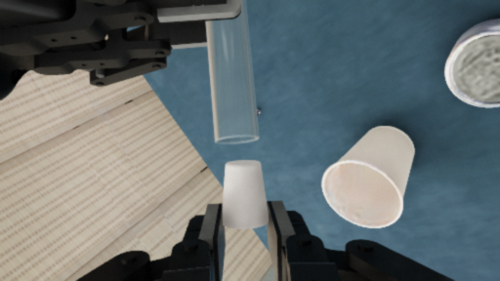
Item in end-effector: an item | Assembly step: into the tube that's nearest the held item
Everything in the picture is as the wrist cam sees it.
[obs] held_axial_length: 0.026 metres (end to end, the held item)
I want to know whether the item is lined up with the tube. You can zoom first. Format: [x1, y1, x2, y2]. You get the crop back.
[150, 100, 310, 260]
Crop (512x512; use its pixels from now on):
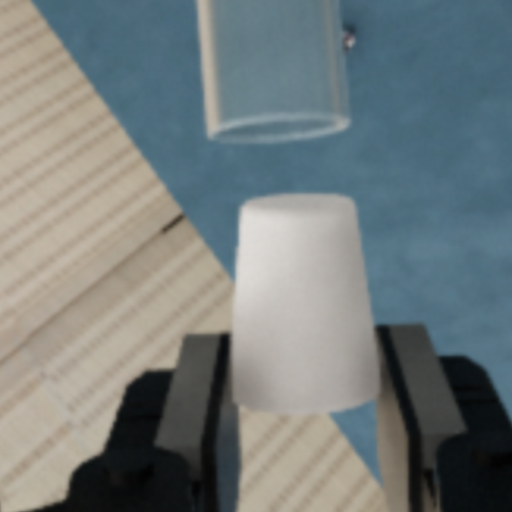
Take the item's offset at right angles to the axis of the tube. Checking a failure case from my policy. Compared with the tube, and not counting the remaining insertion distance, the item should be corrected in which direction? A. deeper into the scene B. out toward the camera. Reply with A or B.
A
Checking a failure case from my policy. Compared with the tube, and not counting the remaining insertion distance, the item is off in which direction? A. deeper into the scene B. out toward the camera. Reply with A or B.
B
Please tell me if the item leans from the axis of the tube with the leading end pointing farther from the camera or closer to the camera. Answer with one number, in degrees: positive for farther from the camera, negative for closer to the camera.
-13
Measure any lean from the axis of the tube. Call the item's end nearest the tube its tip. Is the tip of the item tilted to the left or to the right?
The tip is tilted to the right.
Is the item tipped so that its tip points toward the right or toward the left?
Its tip points toward the right.
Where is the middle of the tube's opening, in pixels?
[279, 132]
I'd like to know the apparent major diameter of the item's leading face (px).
115 px
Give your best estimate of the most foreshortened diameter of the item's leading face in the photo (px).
17 px
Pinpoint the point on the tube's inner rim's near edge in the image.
[278, 122]
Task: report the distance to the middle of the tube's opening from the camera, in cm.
16.3 cm
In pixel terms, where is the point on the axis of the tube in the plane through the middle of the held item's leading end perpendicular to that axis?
[286, 209]
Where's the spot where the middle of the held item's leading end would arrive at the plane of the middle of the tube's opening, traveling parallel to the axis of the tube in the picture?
[290, 117]
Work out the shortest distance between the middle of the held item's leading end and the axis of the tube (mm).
12.5 mm
